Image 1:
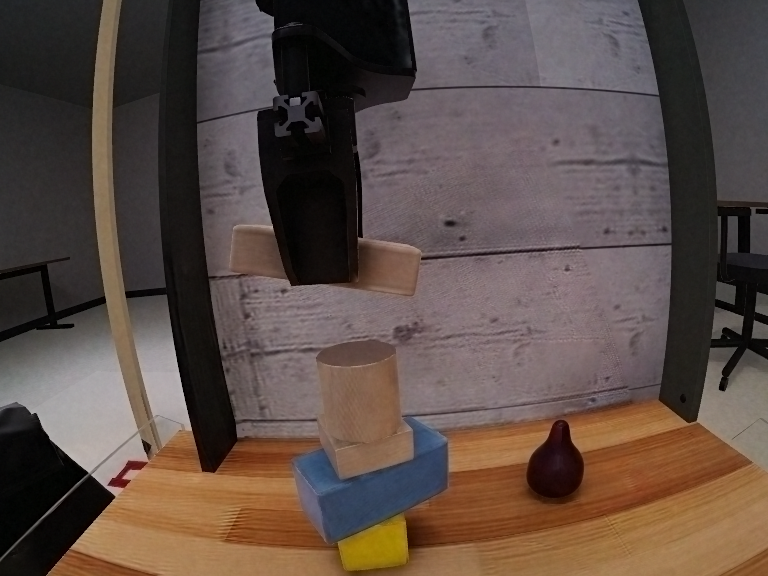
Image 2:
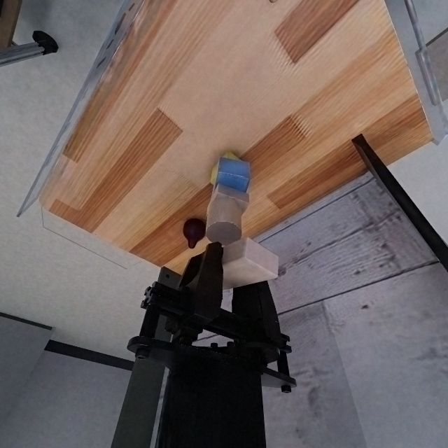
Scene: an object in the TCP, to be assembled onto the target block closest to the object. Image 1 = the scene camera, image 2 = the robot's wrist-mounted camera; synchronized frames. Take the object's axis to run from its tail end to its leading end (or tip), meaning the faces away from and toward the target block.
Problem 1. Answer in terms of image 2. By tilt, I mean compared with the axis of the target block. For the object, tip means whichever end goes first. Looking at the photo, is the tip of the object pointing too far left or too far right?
It's pointing too far right.

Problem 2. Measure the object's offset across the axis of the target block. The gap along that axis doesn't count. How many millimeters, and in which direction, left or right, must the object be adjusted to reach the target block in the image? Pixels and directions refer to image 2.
6.5 mm, left

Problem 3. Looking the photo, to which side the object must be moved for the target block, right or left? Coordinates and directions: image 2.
Left

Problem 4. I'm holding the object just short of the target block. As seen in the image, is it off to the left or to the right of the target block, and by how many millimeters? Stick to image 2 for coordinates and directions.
To the right, 6.5 mm

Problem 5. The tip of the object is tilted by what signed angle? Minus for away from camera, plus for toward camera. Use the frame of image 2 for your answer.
+10.7°

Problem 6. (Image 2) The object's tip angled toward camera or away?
toward

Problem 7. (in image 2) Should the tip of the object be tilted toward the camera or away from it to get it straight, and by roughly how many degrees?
Away from the camera, 10.7°

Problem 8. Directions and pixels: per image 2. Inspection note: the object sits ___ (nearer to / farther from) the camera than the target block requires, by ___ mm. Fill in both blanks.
Nearer to, 5.8 mm
